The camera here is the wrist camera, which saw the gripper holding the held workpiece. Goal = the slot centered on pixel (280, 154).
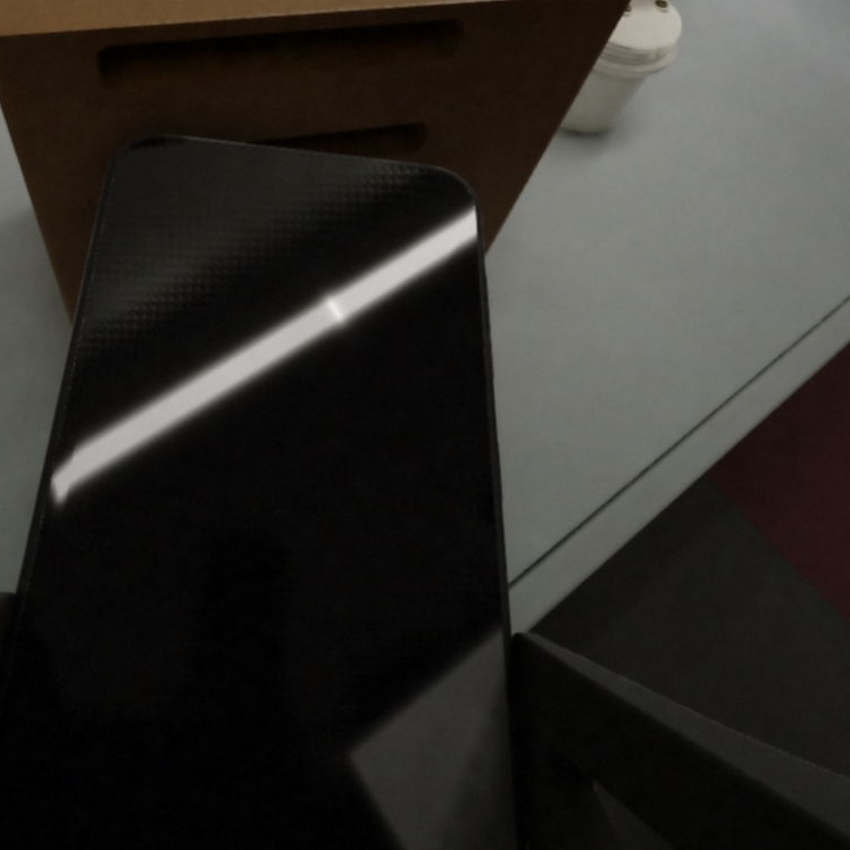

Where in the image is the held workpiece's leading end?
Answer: [300, 159]
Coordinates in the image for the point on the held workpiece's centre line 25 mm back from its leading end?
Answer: [292, 276]
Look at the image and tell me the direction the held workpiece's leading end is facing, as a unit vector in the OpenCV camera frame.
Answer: [0.06, -0.90, 0.43]
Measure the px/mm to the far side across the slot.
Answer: 3.2
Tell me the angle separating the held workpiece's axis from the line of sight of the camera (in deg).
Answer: 52 deg
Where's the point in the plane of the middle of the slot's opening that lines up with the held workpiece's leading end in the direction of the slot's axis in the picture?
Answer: [281, 109]
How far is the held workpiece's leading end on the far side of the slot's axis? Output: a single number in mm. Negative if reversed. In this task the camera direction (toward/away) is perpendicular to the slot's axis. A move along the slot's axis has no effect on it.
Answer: -12.0
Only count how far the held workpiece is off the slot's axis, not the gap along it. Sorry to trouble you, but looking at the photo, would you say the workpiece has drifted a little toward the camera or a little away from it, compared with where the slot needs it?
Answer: toward
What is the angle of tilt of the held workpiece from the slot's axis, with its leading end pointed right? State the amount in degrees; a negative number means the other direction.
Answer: 20
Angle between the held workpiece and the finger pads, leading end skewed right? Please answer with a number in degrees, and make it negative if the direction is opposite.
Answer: 0
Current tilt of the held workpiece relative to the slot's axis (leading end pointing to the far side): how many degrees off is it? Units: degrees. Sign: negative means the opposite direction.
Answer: -1
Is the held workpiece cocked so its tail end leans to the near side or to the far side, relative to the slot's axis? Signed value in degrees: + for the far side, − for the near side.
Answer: 1
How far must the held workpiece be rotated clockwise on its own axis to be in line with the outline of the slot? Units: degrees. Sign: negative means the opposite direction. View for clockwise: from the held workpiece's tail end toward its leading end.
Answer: 1
